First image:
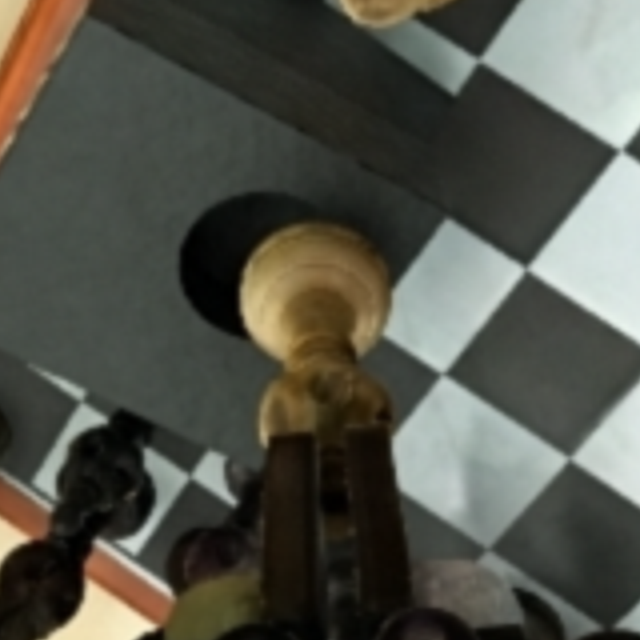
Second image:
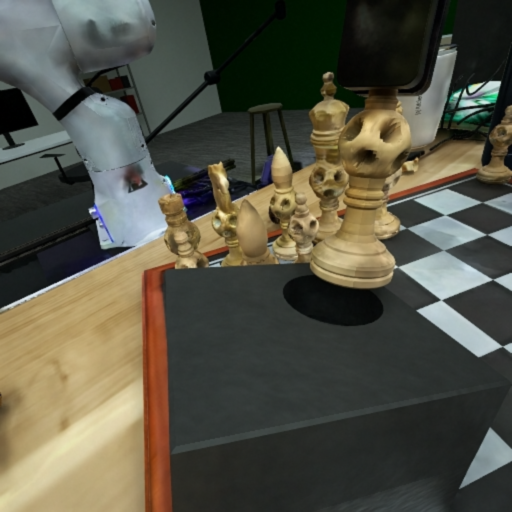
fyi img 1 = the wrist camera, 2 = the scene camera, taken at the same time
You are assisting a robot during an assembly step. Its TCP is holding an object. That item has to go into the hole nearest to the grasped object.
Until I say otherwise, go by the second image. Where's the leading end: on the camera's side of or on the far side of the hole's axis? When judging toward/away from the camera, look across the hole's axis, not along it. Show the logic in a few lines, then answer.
The second image: leading end at (349, 272), hole at (331, 296)
The first image: leading end at (315, 286), hole at (264, 268)
Let g be the gap along the axis, d the offset away from the second image's camera, and s the offset to the right in the second image
s ≈ 4.2 mm
In the second image it looks 9.9 mm out along the axis: 0.88 g + 0.47 d - 0.01 s = 9.9
In the first image it looks 9.8 mm across the axis (right is positive): 0.91 d + 0.42 s = 9.8
Solving: g = 6.6 mm, d = 8.8 mm
Final answer: far side

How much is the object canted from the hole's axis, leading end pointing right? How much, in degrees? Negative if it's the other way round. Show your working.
Leading end at (349, 272)
50 mm back along its center line: (374, 120)
If it were straight, that would be at (381, 120)
The difference has a component of 6.5 px left
At about 3.52 px/mm, that's 6.5 / 3.52 = 1.8 mm
Its tail end leans asin(1.8 / 50) = 2° that way, so its leading end points right
Final answer: +2
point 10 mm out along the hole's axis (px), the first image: (264, 295)
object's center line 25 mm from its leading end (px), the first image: (320, 356)
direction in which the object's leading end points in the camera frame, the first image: [-0.01, -0.36, 0.93]
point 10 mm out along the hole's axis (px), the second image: (336, 270)
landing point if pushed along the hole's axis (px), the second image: (345, 288)
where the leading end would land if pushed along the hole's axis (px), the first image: (313, 268)
